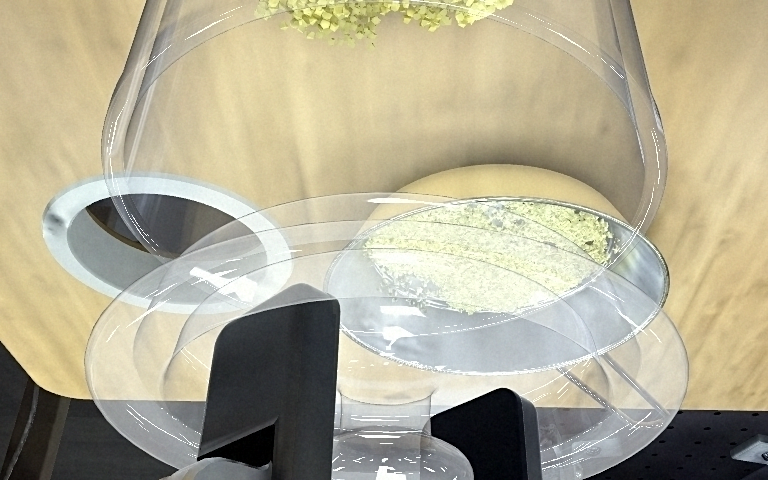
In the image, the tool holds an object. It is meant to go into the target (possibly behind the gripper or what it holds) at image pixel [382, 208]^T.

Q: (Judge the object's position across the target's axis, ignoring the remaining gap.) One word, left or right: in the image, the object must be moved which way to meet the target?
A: left
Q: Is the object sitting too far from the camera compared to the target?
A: Yes
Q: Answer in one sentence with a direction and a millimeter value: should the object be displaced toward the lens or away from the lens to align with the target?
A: It should be displaced 17 mm toward the lens.
